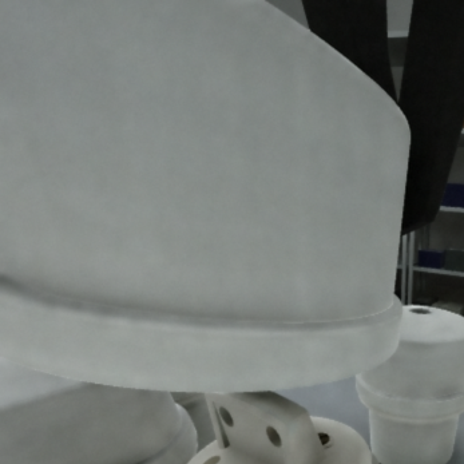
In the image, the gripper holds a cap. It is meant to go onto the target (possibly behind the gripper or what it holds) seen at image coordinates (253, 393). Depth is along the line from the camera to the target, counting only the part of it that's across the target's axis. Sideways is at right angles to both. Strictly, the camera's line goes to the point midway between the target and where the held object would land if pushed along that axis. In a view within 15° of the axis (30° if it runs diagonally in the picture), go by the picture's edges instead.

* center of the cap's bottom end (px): (240, 315)
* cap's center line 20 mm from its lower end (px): (217, 149)
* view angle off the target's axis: 64 degrees
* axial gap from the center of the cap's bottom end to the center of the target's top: 16.5 mm
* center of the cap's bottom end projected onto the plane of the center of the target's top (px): (263, 405)
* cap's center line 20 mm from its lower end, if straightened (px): (194, 144)

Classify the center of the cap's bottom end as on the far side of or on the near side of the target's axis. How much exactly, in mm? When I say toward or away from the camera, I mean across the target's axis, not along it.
5.6 mm to the near side

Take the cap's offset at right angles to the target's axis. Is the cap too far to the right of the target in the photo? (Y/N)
Y

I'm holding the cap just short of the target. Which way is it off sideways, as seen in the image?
Right.

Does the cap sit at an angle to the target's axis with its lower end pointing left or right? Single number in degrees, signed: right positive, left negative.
-6

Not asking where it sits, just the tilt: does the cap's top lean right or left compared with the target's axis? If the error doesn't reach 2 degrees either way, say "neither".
right
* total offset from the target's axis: 5.8 mm
